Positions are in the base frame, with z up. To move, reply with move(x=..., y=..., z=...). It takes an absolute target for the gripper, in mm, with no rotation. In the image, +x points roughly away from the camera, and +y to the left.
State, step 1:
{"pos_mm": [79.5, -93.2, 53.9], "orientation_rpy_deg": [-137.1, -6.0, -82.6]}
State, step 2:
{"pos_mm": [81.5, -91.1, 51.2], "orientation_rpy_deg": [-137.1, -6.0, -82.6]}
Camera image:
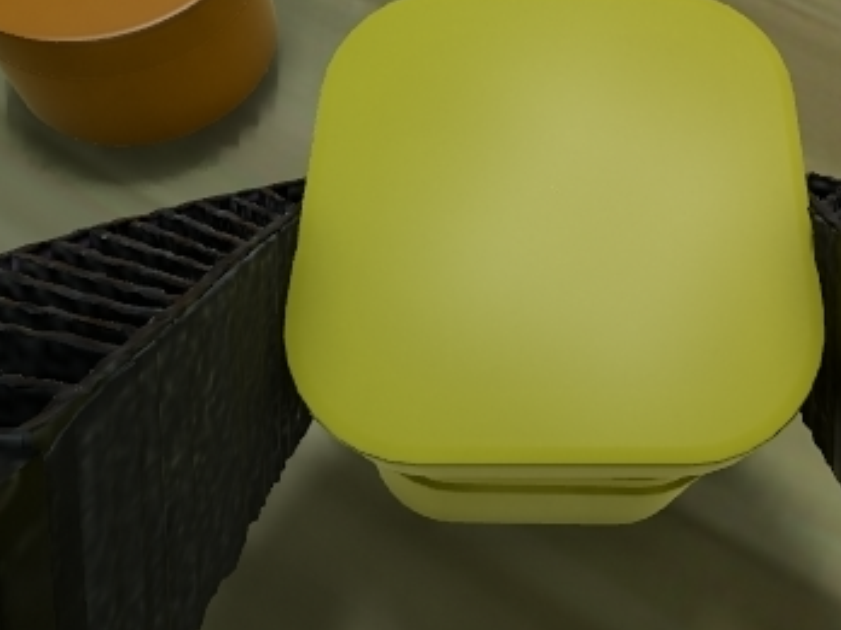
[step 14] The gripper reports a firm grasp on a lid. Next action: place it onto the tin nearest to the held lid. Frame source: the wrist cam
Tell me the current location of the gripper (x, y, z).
[81.5, -91.1, 51.2]
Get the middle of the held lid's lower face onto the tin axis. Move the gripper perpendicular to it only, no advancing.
move(x=86.0, y=-93.0, z=51.2)
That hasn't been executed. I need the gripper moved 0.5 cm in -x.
move(x=76.5, y=-91.1, z=51.2)
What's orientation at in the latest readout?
[-137.1, -6.0, -82.6]
